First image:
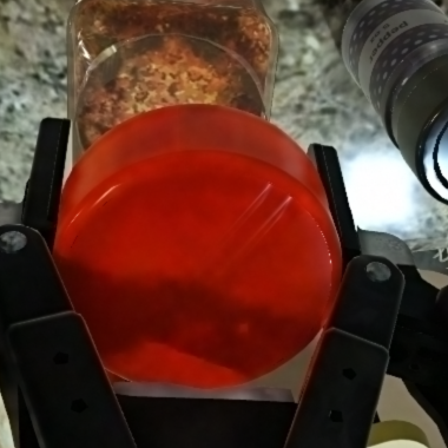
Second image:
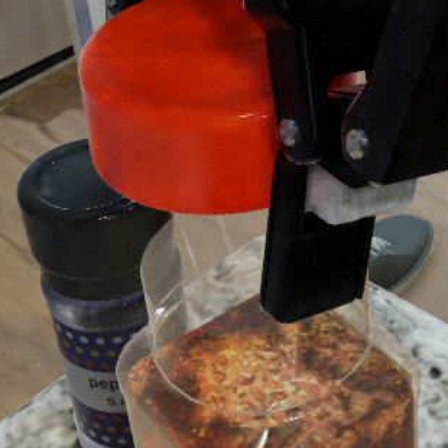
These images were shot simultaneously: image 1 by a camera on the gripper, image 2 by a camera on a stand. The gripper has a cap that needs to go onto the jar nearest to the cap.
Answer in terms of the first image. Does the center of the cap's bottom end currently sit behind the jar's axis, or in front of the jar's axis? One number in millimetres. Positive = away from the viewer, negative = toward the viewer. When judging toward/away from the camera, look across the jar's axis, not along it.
0.0
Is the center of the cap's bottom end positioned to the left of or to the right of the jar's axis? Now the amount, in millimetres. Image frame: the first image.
4.1 mm right
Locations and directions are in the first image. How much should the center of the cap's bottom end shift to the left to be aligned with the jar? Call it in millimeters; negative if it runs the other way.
4.1
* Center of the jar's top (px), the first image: (173, 163)
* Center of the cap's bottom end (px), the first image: (195, 227)
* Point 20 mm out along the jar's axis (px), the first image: (175, 202)
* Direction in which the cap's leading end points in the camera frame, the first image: [-0.13, -0.53, 0.84]
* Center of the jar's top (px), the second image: (254, 256)
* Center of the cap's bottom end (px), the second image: (227, 133)
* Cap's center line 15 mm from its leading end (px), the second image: (220, 72)
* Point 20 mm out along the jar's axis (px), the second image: (245, 185)
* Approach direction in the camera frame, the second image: [0.07, 0.82, 0.57]
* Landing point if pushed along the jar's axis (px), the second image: (241, 248)
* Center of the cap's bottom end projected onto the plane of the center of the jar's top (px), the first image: (190, 163)
